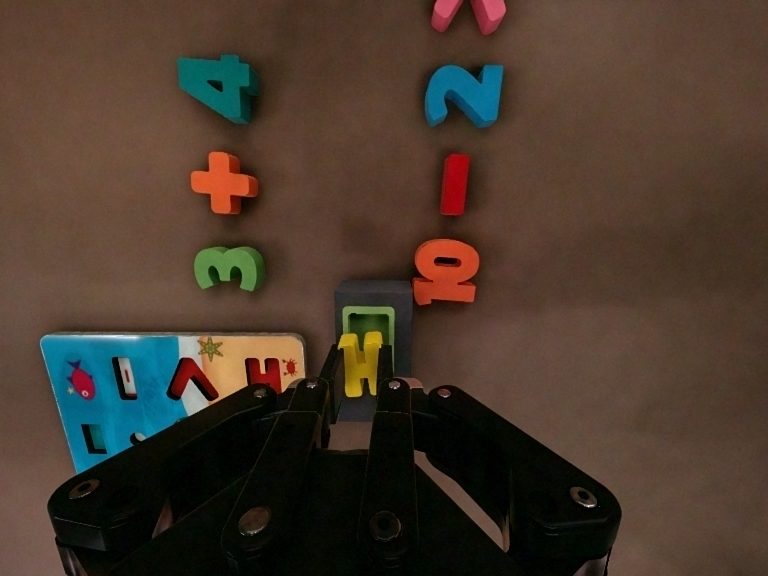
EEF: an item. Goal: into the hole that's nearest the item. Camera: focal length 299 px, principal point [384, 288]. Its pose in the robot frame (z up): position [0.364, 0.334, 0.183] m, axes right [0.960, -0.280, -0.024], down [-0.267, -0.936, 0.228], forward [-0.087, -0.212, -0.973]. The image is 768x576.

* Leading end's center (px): [364, 357]
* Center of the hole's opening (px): [368, 341]
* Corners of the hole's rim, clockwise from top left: [347, 313], [389, 313], [388, 368], [349, 367]
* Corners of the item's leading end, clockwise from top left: [340, 334], [381, 330], [387, 379], [349, 382]
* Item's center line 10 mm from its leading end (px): [363, 368]
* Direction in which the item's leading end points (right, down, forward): [0.02, -0.35, 0.94]
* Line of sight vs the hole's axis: 24 degrees
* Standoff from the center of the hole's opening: 4 mm
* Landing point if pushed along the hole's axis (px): [365, 354]
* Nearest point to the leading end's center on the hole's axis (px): [368, 343]
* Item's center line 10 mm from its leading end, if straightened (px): [363, 366]
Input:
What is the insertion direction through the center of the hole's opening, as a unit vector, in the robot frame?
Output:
[0.00, 0.00, -1.00]
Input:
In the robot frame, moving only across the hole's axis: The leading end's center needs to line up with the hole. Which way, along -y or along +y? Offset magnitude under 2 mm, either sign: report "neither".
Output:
+y
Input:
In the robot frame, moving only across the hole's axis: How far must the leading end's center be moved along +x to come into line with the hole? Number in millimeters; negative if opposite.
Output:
4
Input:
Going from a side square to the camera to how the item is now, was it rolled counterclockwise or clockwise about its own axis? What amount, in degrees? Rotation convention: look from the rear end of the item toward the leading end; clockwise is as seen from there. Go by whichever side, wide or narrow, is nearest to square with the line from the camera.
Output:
Counterclockwise, 15 degrees
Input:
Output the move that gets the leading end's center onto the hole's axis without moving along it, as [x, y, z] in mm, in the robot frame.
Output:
[4.3, 7.3, 0.0]
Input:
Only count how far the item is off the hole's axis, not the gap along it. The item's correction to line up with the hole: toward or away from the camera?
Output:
Toward
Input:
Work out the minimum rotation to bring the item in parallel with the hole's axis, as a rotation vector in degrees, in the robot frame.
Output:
[-7, 2, 0]
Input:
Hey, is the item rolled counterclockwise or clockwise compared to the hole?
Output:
Counterclockwise
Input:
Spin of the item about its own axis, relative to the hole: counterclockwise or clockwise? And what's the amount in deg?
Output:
Counterclockwise, 6 degrees
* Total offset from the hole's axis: 9 mm
